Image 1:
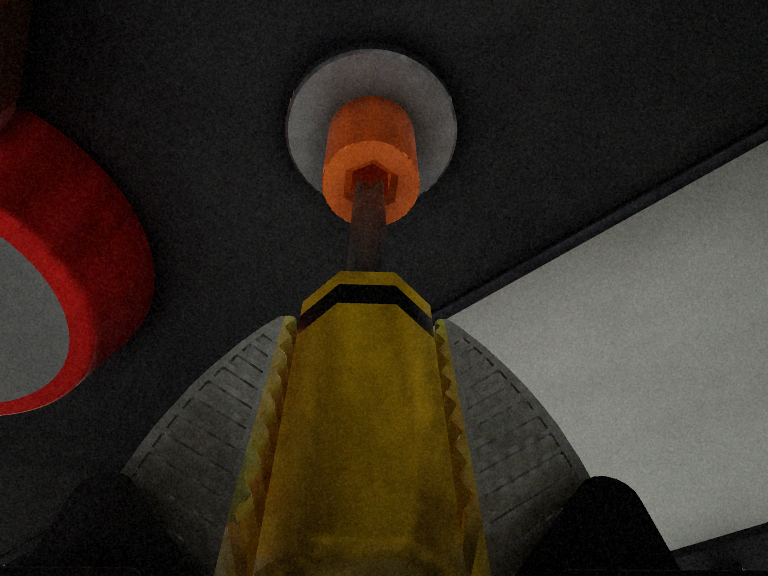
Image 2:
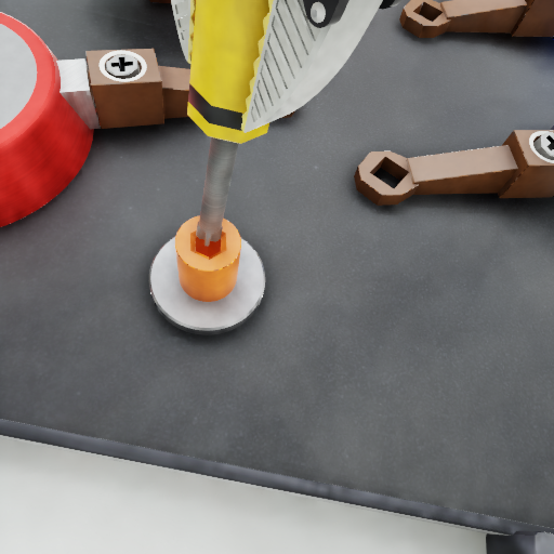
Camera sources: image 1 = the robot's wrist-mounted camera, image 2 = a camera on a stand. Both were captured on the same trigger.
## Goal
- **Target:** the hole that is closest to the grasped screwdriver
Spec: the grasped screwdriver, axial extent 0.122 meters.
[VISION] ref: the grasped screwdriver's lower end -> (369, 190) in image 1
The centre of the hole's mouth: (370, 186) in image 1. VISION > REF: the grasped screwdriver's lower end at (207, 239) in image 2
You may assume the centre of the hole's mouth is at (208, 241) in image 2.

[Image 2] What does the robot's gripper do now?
Tilt the grasped screwdriver's tail end 6 degrees left and 4 degrees toward the camera, pivoting on its leading end. Then guide it straight in.
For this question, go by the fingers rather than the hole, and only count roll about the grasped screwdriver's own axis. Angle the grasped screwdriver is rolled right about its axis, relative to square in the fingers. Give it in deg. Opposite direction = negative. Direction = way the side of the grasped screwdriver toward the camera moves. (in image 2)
-1
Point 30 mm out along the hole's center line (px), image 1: (369, 247)
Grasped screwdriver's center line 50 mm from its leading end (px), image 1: (367, 282)
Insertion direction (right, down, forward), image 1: [-0.01, -0.63, 0.77]
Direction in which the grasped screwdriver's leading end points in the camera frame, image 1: [-0.01, -0.53, 0.85]
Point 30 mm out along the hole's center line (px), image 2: (208, 199)
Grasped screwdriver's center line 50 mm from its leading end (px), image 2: (223, 150)
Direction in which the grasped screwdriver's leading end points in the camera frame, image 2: [-0.23, 0.51, 0.83]
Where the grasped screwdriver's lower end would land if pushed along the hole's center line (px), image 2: (207, 241)
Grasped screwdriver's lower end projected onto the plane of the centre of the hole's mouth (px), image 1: (369, 186)
